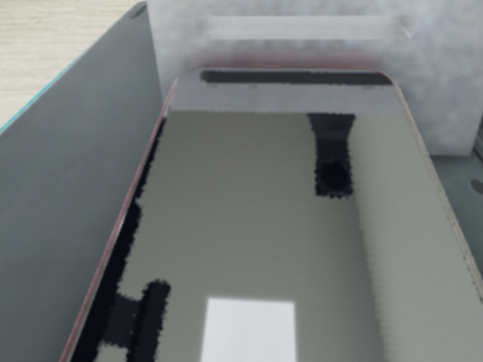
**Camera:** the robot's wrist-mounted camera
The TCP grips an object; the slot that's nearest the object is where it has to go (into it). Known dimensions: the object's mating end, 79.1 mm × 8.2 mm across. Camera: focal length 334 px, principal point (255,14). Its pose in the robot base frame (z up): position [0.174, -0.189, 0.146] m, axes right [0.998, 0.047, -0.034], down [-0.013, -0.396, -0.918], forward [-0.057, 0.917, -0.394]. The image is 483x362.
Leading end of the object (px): (282,71)
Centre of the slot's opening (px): (302,27)
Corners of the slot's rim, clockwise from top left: (191,16), (418,15), (413,39), (194,39)
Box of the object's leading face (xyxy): [195, 63, 373, 79]
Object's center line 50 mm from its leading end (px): (289,204)
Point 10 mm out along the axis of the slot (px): (304,40)
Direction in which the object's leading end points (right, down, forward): [0.04, -0.51, 0.86]
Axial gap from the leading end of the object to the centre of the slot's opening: 2 mm
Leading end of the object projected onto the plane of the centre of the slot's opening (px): (282,67)
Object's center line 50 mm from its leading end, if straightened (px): (288,186)

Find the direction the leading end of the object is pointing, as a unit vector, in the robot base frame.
[0.00, 0.99, 0.13]

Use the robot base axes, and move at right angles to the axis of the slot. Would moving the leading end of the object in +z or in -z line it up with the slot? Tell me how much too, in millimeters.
+z, 17 mm

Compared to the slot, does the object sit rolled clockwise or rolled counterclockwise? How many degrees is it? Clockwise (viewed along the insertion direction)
0°

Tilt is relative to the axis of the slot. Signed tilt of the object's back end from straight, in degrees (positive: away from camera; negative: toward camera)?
+8°

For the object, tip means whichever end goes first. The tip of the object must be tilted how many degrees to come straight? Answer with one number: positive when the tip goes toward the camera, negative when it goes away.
-8°

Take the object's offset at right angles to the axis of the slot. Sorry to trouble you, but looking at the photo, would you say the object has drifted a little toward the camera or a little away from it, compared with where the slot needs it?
away

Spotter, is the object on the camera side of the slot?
No

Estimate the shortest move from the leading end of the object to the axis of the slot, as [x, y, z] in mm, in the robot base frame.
[7.2, 0.0, 16.9]
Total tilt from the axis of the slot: 8°
